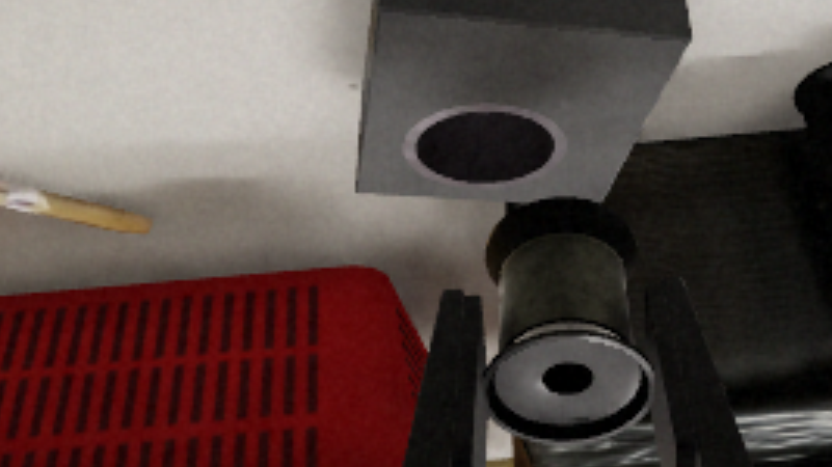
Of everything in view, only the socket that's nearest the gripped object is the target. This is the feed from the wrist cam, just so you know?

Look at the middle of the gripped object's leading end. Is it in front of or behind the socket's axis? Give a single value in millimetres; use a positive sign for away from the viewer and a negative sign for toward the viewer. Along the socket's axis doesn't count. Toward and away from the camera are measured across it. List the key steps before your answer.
Leading end at (561, 253), socket at (485, 149)
Gap along the axis ≈ 31.5 mm
Pushed straight in, it lands at (553, 122)
Its miss has a component of 23.5 px toward the viewer
Scale that way ≈ 2.35 px/mm
Offset = 23.5 / 2.35 = 10.0 mm
Answer: -10.0
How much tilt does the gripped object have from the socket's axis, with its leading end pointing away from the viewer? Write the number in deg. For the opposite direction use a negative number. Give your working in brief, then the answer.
If it were straight, the gripped object would be seen about 65° from end-on
It's seen about 46° from end-on
Its tail end leans 65 - 46 = 19° toward the viewer, so its leading end points away from the viewer
Answer: 19
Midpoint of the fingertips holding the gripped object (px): (565, 336)
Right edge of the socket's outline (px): (554, 146)
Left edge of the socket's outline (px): (415, 152)
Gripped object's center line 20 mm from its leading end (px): (565, 330)
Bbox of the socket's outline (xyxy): [415, 111, 554, 183]
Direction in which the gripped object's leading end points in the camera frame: [-0.05, -0.60, 0.80]
